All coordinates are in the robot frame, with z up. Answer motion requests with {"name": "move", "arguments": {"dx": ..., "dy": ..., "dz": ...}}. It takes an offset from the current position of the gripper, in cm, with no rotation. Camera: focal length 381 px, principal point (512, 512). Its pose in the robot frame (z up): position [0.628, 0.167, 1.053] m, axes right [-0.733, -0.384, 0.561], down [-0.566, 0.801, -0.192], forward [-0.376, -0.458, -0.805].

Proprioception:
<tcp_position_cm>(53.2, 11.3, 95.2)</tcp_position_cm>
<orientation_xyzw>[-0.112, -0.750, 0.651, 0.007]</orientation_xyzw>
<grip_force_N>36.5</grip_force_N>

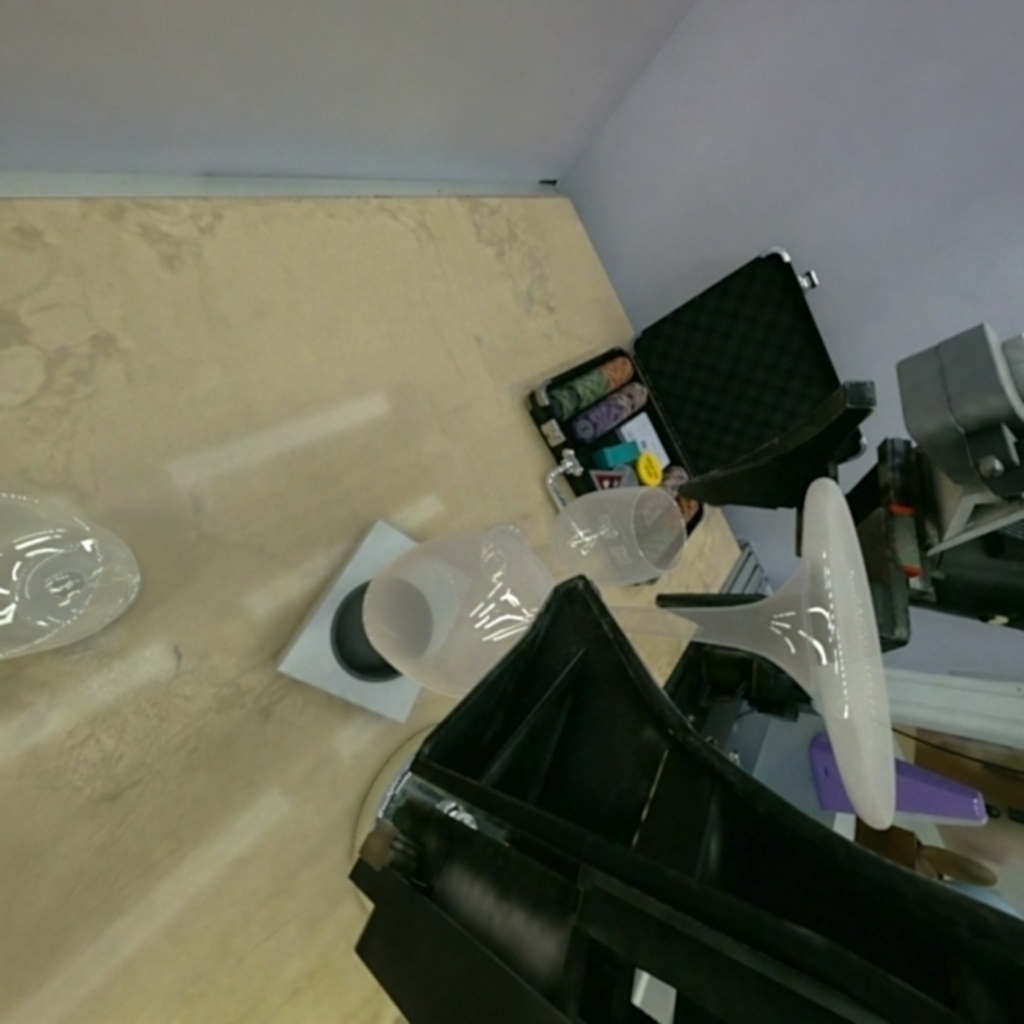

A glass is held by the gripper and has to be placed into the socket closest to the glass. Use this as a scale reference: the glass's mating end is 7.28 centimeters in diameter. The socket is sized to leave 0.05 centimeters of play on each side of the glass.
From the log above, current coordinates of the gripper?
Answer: (53.2, 11.3, 95.2)

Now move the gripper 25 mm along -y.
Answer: {"name": "move", "arguments": {"dx": 0.0, "dy": -2.5, "dz": 0.0}}

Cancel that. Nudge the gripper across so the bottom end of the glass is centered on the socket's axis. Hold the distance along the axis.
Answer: {"name": "move", "arguments": {"dx": -1.9, "dy": 1.0, "dz": 0.0}}
